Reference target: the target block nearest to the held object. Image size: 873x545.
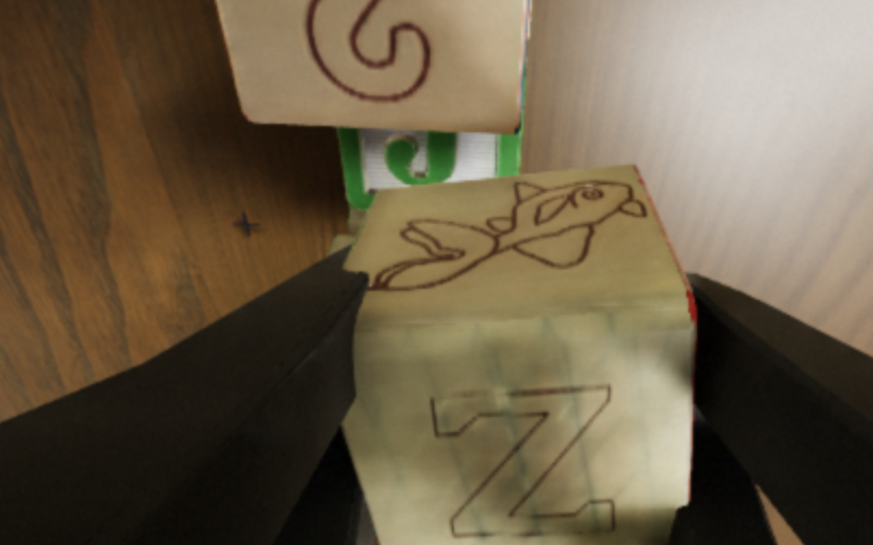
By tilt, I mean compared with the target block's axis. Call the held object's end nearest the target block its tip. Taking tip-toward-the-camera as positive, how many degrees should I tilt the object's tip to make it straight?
10 degrees
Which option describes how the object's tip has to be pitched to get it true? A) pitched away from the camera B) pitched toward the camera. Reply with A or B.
B
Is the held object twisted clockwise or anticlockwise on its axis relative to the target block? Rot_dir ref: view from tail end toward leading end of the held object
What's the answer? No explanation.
Anticlockwise
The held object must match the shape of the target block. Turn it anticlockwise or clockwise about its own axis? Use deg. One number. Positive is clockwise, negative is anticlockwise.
9
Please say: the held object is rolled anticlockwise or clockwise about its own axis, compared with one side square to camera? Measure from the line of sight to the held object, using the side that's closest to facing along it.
Anticlockwise
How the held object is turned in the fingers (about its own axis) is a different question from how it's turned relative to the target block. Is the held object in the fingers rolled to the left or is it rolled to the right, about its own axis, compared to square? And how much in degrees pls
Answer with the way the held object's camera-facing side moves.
Left, 9°
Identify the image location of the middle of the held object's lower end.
(518, 277)
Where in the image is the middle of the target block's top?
(429, 141)
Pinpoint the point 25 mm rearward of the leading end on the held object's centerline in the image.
(519, 418)
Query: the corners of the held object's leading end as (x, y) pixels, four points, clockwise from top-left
(379, 184), (634, 158), (637, 358), (422, 375)
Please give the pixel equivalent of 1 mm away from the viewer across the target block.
5.3
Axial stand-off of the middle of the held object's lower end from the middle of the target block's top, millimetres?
30.6 mm
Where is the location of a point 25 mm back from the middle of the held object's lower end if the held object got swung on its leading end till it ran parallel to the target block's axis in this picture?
(517, 448)
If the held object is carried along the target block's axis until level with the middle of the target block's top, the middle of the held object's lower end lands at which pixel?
(518, 154)
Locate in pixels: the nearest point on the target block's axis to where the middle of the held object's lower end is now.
(402, 263)
